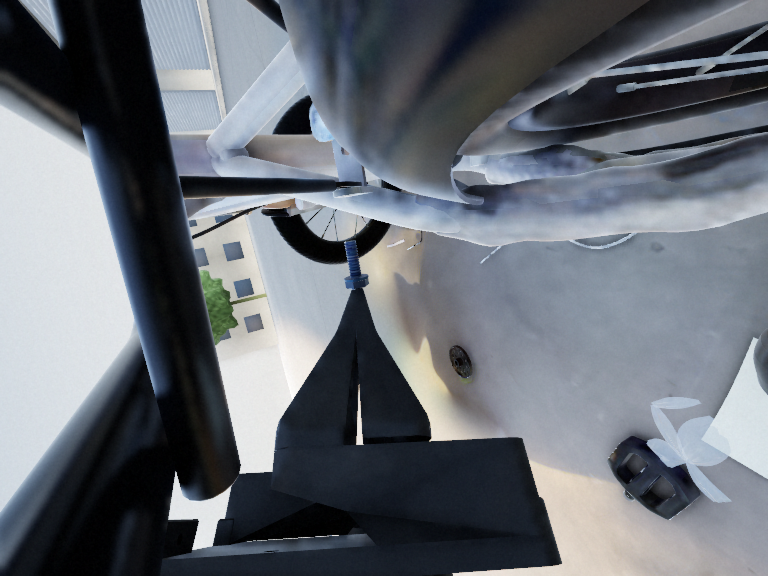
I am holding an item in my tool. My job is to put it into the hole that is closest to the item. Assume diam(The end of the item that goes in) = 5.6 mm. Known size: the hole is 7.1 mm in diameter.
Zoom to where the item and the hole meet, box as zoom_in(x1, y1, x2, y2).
zoom_in(270, 170, 410, 310)
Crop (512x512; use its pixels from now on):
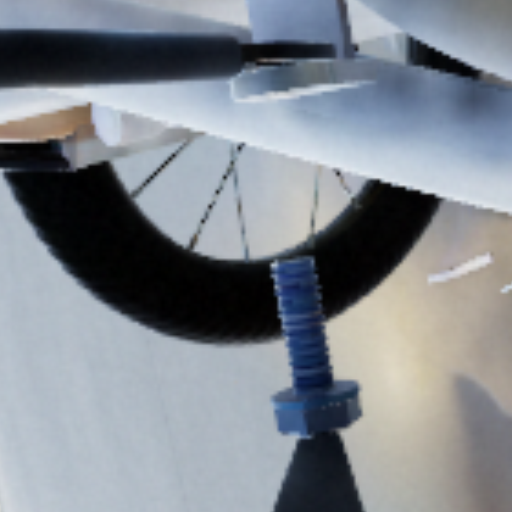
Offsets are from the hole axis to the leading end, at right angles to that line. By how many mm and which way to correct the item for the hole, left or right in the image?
2.3 mm right
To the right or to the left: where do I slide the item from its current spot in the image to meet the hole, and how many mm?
To the right, 2.3 mm
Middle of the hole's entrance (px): x=283, y=93
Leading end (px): x=292, y=261
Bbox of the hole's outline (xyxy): [253, 88, 312, 97]
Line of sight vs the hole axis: 87°
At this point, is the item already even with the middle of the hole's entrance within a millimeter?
No
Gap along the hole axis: 20.3 mm
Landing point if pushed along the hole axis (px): x=264, y=96
